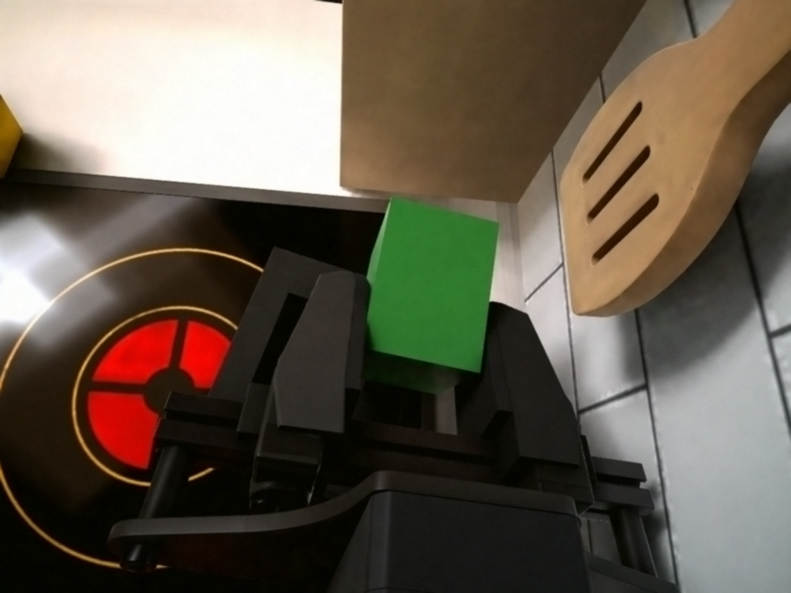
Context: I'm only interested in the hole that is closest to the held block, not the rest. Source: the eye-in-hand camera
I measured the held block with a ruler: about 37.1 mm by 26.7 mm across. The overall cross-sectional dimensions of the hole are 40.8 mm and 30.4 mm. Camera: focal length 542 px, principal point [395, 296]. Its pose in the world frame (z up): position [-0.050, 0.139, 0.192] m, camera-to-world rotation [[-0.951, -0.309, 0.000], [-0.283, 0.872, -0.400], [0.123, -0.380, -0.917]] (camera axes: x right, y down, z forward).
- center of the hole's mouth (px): [313, 370]
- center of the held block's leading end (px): [403, 323]
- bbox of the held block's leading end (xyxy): [346, 255, 455, 394]
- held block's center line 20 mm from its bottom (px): [417, 304]
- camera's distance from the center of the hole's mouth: 15.9 cm
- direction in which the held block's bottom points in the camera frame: [-0.17, 0.29, 0.94]
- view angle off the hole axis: 15 deg
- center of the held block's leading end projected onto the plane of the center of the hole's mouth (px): [401, 328]
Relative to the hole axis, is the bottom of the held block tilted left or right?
left
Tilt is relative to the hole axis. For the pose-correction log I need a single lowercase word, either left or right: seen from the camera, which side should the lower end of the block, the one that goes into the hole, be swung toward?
right
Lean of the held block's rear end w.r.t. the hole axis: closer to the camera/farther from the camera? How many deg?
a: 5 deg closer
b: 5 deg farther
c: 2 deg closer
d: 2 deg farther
a
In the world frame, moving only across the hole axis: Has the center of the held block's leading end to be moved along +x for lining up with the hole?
yes
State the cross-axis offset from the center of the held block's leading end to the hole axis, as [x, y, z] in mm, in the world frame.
[20.6, 20.4, 0.0]
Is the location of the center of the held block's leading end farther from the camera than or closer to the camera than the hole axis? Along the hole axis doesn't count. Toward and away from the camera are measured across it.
farther
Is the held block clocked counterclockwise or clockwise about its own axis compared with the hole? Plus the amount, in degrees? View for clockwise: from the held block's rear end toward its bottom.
7 deg counterclockwise
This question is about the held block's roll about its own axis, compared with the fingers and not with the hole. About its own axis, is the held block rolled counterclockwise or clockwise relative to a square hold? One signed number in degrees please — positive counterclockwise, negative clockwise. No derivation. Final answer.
-3
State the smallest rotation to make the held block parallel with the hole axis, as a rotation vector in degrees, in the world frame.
[4, 4, 0]
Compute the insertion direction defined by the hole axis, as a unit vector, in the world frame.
[0.00, 0.00, -1.00]
